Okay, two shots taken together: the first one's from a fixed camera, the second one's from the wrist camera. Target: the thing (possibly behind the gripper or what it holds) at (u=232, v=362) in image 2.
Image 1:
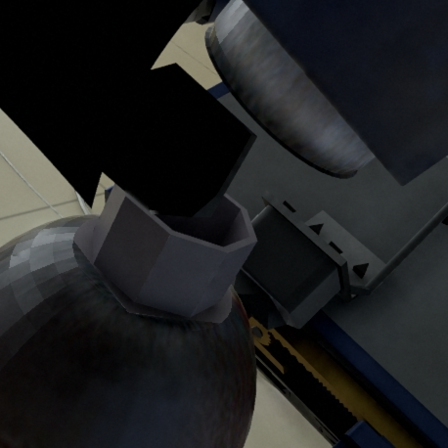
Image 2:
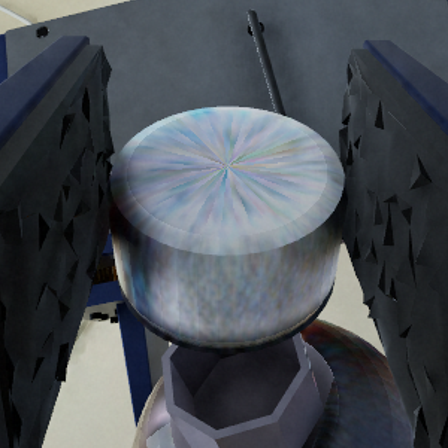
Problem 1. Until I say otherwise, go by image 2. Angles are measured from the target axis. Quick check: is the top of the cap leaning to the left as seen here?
No.
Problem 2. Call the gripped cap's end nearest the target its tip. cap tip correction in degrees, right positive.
14
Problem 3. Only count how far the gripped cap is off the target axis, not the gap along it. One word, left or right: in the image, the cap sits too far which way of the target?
right
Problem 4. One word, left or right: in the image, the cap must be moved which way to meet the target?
left
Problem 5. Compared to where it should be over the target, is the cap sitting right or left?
right
